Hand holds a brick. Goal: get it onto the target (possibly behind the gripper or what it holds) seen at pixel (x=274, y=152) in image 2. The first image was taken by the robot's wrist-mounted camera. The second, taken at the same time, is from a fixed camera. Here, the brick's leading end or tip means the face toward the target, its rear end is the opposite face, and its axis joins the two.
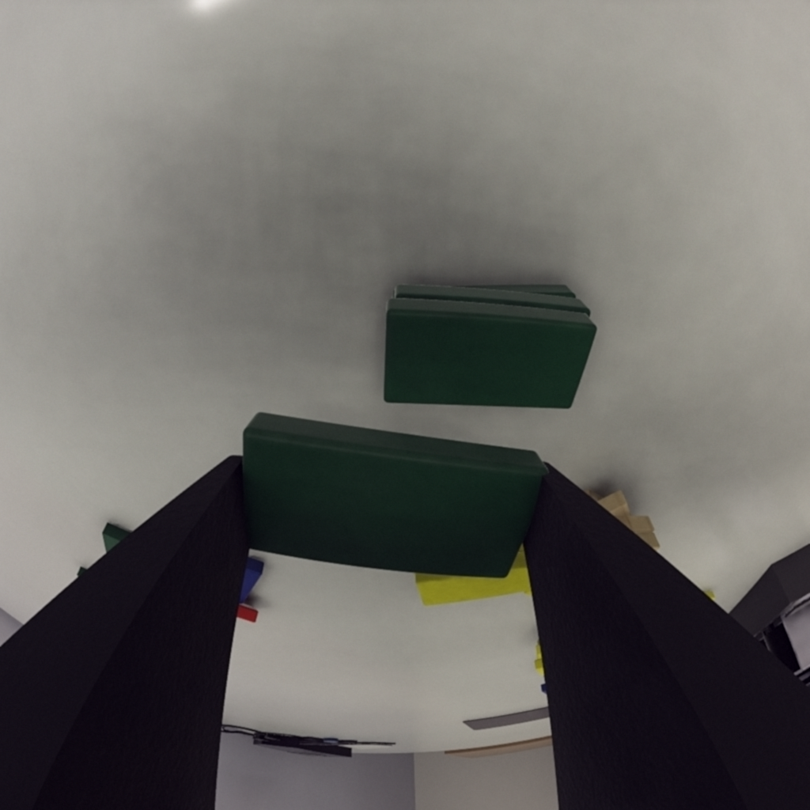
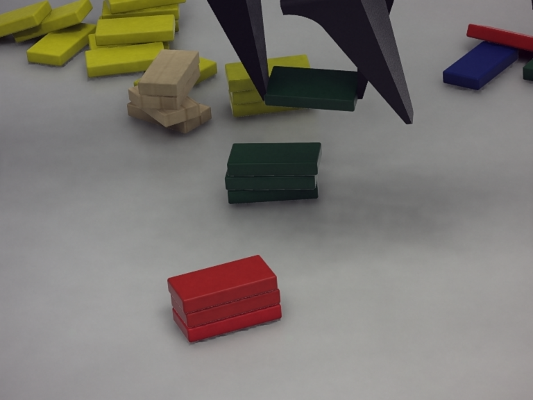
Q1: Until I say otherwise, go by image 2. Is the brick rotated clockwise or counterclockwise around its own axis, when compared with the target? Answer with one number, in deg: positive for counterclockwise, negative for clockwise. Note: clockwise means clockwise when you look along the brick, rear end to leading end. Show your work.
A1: Across its leading end, its midline runs from [269, 91] to [358, 97]
Matched to the target, that would run from [268, 94] to [359, 93]
So it's rolled about 7° clockwise
=> -7

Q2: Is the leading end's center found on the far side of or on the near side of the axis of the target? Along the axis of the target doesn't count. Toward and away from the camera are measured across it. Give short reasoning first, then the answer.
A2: Image 2: leading end at [313, 94], target at [274, 152]
Image 1: leading end at [389, 491], target at [491, 365]
Let g be the gap along the axis, d the offset away from image 2's camera, and s the offset to the right in image 2
s ≈ 20.4 mm
In image 2 it looks 25.2 mm out along the axis: 0.89 g + 0.45 d - 0.01 s = 25.2
In image 1 it looks 12.8 mm out along the axis: 0.57 g + 0.78 d - 0.26 s = 12.8
Solving: g = 26.7 mm, d = 3.7 mm
=> Far side

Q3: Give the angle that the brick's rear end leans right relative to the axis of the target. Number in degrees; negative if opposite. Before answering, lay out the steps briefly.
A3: Leading end at [313, 94]
10 mm back along its center line: [312, 77]
If it were straight, that would be at [312, 74]
The difference has a component of 0.8 px left
At about 2.18 px/mm, that's 0.8 / 2.18 = 0.4 mm
Its rear end leans asin(0.4 / 10) = 2° that way, so its leading end points right
=> -2

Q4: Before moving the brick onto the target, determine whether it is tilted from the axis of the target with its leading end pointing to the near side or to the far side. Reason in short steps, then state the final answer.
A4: If it were straight, the brick would be seen about 64° from end-on
It's seen about 49° from end-on
Its rear end leans 64 - 49 = 15° to the near side, so its leading end points to the far side
=> Far side

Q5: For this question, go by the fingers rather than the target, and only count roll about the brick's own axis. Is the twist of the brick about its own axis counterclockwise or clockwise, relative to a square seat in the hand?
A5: Clockwise

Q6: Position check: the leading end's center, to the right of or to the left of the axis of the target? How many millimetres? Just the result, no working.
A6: 20.4 mm right

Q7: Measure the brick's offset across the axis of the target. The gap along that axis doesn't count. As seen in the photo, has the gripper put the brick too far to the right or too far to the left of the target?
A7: It has put it too far to the right.

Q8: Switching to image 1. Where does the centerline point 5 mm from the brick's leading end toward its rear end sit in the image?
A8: [389, 511]

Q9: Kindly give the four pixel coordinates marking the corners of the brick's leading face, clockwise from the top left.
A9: [256, 408], [537, 448], [499, 553], [256, 524]

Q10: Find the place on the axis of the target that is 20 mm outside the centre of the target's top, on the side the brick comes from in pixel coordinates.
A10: [514, 433]

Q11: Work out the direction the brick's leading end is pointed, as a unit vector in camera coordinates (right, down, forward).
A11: [-0.03, -0.37, 0.93]

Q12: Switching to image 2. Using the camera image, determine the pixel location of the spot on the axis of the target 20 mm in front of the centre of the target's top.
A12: [271, 113]

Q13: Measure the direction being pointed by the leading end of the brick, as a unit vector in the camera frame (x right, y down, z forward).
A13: [0.10, 0.71, 0.69]

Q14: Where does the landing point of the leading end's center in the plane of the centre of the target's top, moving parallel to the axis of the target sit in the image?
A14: [317, 144]

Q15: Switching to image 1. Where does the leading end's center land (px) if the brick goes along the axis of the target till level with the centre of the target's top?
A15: [390, 391]

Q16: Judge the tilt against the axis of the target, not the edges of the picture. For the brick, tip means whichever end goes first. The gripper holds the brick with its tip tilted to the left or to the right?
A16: The tip is tilted to the left.
